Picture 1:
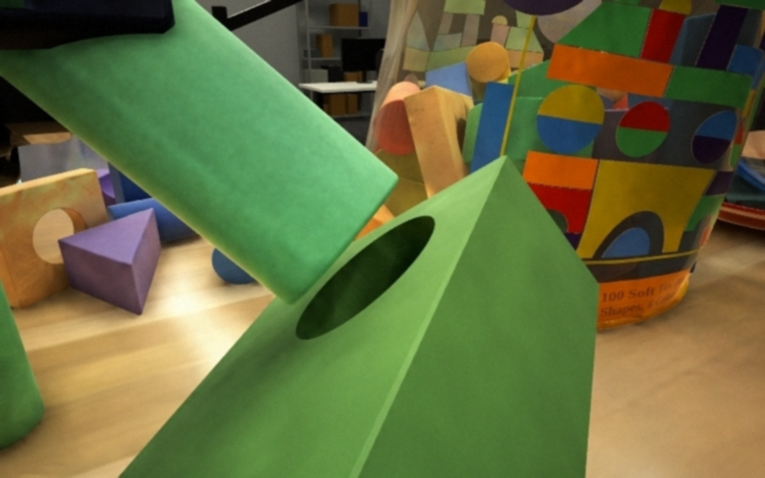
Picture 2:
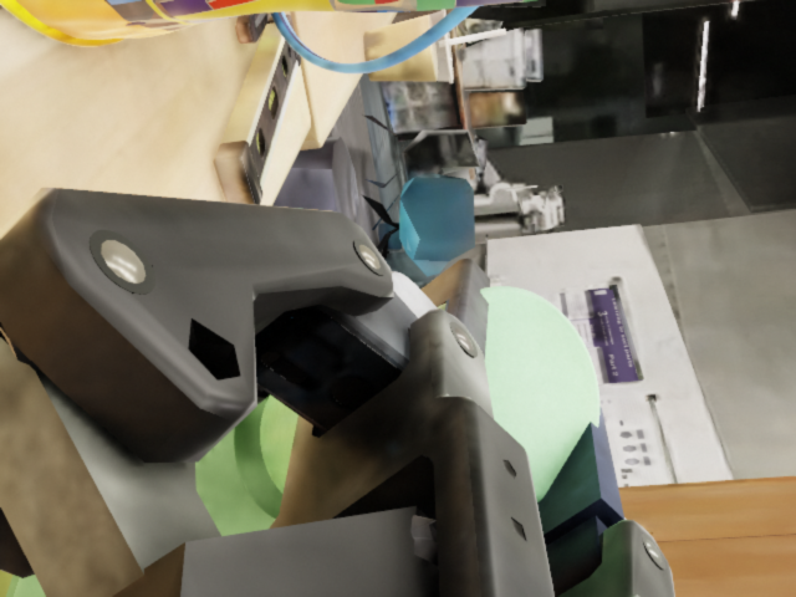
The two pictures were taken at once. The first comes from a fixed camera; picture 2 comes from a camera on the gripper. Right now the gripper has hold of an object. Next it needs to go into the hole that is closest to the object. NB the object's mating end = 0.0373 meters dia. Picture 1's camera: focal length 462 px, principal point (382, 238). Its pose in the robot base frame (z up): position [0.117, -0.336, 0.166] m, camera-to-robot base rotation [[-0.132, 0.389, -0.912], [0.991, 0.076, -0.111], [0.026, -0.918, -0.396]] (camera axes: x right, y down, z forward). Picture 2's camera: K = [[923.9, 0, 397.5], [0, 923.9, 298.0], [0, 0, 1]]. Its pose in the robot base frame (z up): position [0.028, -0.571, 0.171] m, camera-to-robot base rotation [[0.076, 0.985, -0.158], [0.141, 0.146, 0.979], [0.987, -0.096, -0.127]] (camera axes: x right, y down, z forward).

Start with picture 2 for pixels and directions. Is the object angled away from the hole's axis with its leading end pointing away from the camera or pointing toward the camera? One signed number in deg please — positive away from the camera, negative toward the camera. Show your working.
Leading end at (332, 435)
50 mm back along its center line: (448, 409)
If it were straight, that would be at (487, 420)
The difference has a component of 34.7 px toward the camera
At about 3.64 px/mm, that's 34.7 / 3.64 = 9.5 mm
Its tail end leans asin(9.5 / 50) = 11° that way, so its leading end points away from the camera
Final answer: 11
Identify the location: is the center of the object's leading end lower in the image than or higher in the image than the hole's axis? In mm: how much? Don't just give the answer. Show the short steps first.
Leading end at (332, 435), hole at (306, 440)
Gap along the axis ≈ 8.2 mm
Pushed straight in, it lands at (311, 437)
Its miss has a component of 2.0 px up in the image
Scale that way ≈ 4.2 px/mm
Offset = 2.0 / 4.2 = 0.5 mm
Final answer: higher, 0.5 mm
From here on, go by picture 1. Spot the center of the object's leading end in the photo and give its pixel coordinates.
(346, 241)
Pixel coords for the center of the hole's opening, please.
(363, 273)
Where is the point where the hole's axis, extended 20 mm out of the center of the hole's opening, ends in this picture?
(305, 206)
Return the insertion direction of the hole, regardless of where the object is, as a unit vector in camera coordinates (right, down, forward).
[0.62, 0.75, 0.23]
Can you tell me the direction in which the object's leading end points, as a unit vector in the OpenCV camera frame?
[0.75, 0.65, 0.11]
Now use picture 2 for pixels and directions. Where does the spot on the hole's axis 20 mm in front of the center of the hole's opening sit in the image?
(358, 435)
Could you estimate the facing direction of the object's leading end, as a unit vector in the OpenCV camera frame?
[-0.50, 0.22, 0.84]
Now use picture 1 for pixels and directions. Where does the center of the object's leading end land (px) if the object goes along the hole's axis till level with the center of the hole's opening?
(369, 268)
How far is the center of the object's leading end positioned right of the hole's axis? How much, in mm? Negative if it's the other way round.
1.7
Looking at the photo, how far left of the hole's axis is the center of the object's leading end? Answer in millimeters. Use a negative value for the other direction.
-1.7
